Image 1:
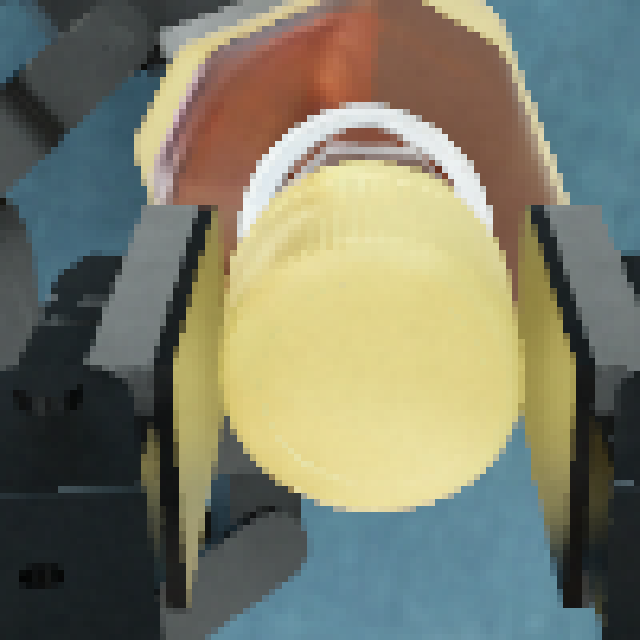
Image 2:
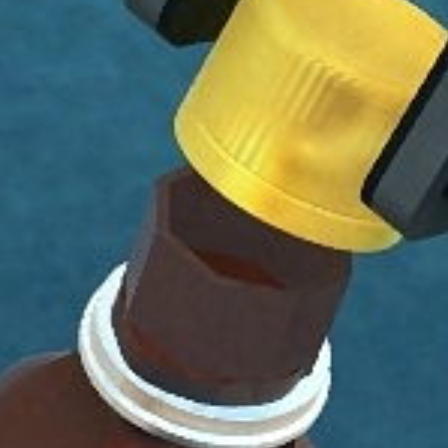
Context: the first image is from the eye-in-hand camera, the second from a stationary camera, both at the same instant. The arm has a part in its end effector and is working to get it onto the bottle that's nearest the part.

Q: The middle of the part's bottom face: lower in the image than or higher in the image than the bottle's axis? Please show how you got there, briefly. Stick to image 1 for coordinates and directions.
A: Leading end at (374, 295), bottle at (369, 262)
Gap along the axis ≈ 6.7 mm
Pushed straight on, it lands at (372, 285)
Its miss has a component of 22.9 px down in the image
Scale that way ≈ 9.26 px/mm
Offset = 22.9 / 9.26 = 2.5 mm
Final answer: lower

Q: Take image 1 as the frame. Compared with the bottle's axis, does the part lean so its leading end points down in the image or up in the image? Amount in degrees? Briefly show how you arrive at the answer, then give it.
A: Leading end at (374, 295)
10 mm back along its center line: (376, 338)
If it were straight, that would be at (375, 312)
The difference has a component of 27.0 px down in the image
At about 10.12 px/mm, that's 27.0 / 10.12 = 2.7 mm
Its back end leans asin(2.7 / 10) = 16° that way, so its leading end points up in the image
Final answer: up, 16°

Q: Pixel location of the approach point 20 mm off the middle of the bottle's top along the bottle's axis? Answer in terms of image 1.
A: (372, 292)

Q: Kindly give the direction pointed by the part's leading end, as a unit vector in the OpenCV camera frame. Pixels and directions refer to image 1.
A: [-0.06, -0.21, 0.97]

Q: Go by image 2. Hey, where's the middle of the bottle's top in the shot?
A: (256, 224)

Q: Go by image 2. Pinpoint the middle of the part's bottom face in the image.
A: (285, 171)

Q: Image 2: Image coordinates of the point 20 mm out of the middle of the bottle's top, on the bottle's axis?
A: (308, 90)

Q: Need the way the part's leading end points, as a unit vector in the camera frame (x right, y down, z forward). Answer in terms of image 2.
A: [-0.42, 0.77, 0.48]

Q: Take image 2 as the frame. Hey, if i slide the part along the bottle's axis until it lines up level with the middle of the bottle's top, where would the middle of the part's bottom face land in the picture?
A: (268, 215)

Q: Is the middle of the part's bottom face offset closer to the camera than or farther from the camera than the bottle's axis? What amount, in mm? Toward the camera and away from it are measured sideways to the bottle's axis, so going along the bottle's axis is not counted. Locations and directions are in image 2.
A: farther, 2.3 mm

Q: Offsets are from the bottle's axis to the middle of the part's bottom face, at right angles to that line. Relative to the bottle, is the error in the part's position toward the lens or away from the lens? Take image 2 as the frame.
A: Away from the lens
